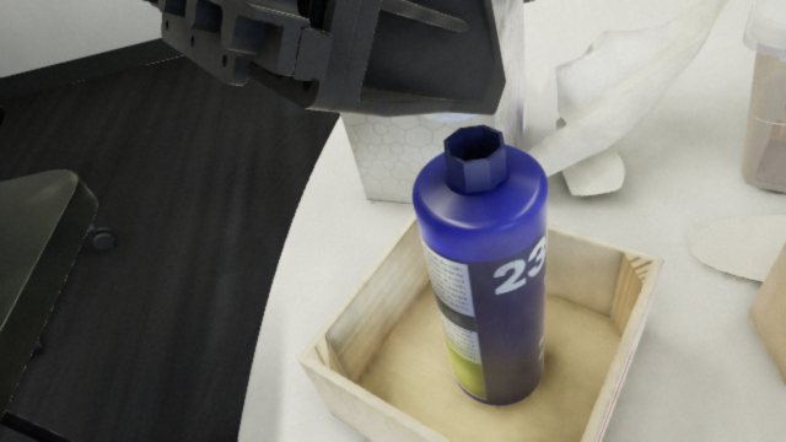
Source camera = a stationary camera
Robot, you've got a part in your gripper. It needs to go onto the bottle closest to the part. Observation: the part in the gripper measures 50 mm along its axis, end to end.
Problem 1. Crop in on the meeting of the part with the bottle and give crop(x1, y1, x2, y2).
crop(390, 40, 530, 180)
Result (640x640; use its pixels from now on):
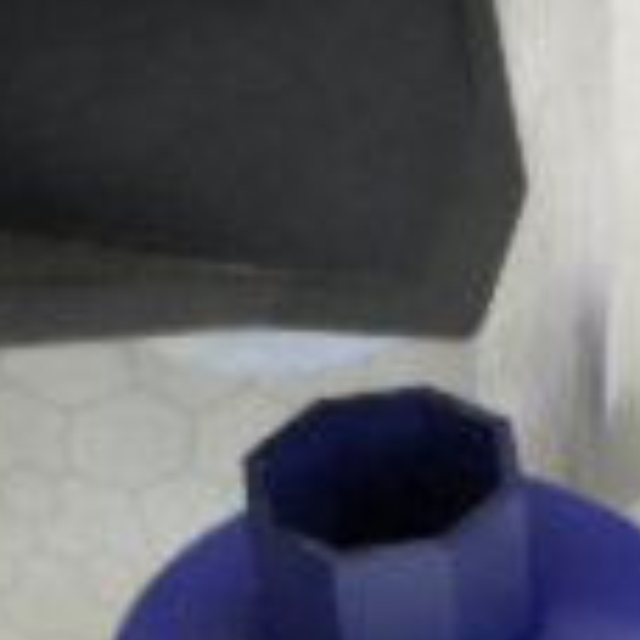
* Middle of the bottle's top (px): (379, 470)
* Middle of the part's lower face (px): (300, 275)
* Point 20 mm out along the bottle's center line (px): (357, 241)
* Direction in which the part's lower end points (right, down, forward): [0.23, 0.71, 0.66]
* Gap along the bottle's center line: 9.3 mm
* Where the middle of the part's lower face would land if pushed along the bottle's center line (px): (312, 374)
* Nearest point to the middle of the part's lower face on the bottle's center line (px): (369, 368)

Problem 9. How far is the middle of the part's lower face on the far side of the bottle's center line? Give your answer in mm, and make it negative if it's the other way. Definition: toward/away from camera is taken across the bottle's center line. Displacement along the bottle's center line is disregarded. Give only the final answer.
13.7

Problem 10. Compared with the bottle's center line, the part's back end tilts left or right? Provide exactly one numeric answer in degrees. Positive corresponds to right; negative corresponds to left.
-2

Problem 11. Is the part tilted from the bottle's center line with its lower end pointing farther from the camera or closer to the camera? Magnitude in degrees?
2 degrees closer

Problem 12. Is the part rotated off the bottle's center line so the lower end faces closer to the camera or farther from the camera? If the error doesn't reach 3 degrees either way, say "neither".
neither
